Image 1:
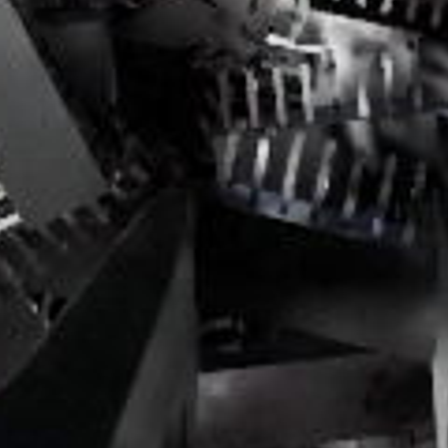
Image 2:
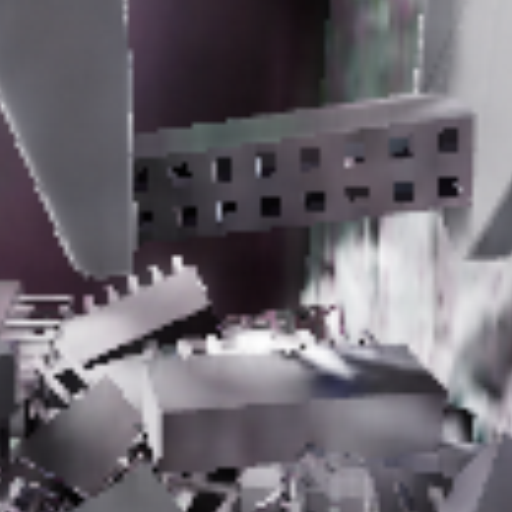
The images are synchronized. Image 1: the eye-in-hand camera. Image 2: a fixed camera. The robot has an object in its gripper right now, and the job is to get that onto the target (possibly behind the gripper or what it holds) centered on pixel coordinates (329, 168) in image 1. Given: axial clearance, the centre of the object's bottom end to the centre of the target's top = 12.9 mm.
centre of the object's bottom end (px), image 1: [330, 225]
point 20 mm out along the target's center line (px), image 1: [340, 265]
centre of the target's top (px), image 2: [290, 374]
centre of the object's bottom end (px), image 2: [297, 195]
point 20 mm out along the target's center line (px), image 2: [314, 79]
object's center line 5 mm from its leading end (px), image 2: [290, 116]
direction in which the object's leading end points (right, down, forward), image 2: [0.16, 0.85, 0.50]
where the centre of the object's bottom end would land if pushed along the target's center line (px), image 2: [284, 374]
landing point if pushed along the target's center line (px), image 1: [324, 167]
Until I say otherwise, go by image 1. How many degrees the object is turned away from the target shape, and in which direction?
18° clockwise
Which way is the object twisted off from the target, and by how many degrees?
Clockwise, 18°
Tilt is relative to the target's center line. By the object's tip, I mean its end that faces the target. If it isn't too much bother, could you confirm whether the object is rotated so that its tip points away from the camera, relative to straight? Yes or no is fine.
Yes
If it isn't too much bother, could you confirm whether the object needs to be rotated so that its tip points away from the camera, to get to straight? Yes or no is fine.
No
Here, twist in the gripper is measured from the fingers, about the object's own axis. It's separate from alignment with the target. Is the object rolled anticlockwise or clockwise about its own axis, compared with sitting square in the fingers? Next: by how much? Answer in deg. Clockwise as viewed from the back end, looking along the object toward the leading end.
clockwise, 12°
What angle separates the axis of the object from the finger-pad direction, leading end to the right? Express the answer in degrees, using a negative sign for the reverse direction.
8
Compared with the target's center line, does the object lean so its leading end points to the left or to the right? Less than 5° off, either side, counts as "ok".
right
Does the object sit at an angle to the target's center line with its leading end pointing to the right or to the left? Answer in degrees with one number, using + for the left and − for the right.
-8
